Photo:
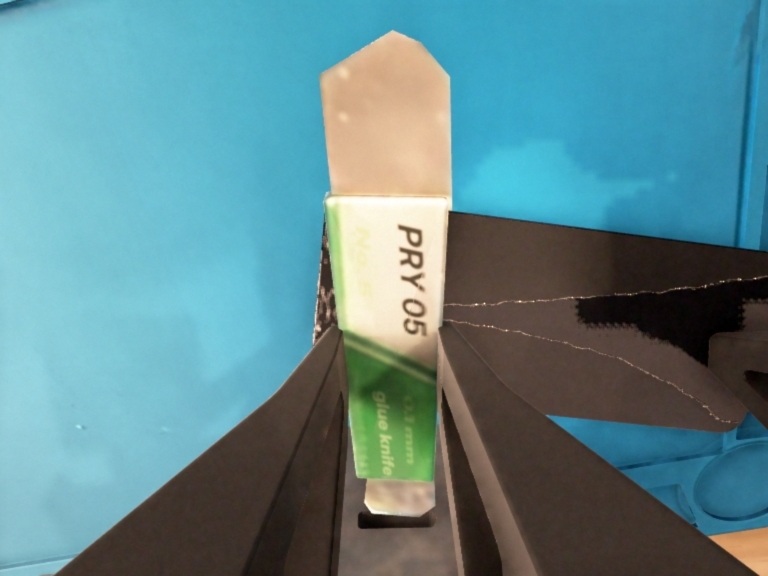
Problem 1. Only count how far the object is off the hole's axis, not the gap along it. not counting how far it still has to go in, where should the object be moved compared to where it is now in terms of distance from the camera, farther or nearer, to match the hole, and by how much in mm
farther, 2.6 mm
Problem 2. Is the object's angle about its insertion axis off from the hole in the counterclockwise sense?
No.
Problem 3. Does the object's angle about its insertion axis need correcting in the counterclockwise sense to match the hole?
Yes.
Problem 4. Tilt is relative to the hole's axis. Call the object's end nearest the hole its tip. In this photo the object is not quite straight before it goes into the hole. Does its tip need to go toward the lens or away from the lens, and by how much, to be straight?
Toward the lens, 9°
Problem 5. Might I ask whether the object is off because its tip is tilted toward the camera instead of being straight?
No
